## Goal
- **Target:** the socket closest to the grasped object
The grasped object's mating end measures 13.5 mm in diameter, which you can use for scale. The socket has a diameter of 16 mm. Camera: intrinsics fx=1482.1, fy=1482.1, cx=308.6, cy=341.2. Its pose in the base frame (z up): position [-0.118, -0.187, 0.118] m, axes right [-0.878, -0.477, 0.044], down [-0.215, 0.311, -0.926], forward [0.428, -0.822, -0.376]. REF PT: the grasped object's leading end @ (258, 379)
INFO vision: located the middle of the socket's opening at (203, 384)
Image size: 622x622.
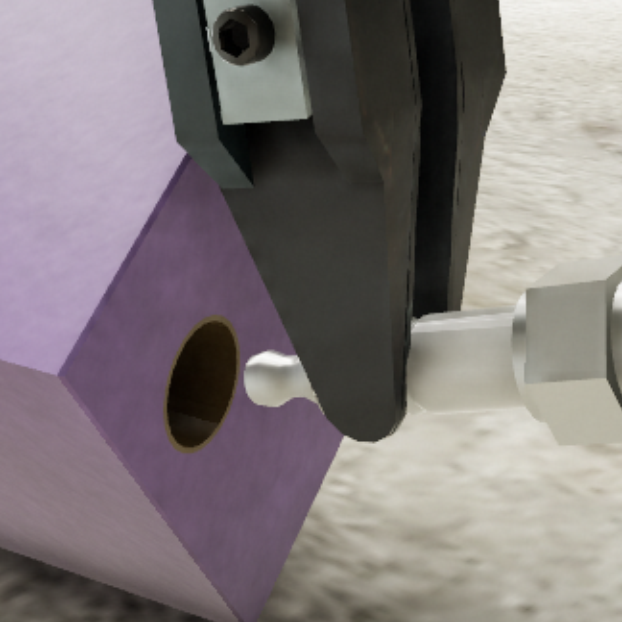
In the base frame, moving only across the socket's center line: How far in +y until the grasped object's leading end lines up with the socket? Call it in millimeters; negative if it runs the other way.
-10.5
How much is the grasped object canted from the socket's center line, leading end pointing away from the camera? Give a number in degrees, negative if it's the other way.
+9
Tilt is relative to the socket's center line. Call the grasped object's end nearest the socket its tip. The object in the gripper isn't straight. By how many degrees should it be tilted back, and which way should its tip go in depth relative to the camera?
9°, tip toward the camera
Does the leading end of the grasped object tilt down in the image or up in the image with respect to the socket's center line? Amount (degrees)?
Down, 16°
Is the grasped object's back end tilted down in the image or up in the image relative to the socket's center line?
Up
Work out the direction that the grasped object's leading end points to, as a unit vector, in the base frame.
[0.95, -0.01, -0.32]
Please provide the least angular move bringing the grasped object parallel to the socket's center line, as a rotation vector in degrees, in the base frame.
[0, -19, 1]
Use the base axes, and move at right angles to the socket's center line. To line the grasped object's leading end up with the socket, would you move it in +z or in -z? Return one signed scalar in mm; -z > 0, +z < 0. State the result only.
+7.8
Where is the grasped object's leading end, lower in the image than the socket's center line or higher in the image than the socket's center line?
Higher
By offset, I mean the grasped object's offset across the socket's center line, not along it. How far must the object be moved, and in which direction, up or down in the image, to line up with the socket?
2.2 mm down
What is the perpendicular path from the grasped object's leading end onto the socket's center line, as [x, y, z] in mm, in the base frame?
[0.0, -10.5, -7.8]
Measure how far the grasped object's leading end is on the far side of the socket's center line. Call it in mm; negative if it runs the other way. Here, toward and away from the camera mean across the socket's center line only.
-12.9
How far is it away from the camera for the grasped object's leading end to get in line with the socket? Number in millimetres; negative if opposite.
+12.9
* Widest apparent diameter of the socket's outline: 131 px
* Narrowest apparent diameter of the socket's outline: 63 px
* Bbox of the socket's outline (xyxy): [166, 320, 237, 447]
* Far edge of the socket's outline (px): (232, 392)
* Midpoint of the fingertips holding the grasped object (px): (395, 433)
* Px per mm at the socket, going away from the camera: 3.9
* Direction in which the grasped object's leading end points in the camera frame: [-0.84, 0.09, 0.53]
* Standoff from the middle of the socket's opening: 13.7 mm
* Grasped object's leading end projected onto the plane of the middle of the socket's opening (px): (155, 352)
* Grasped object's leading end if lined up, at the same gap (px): (300, 410)
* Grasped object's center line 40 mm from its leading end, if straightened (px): (603, 470)
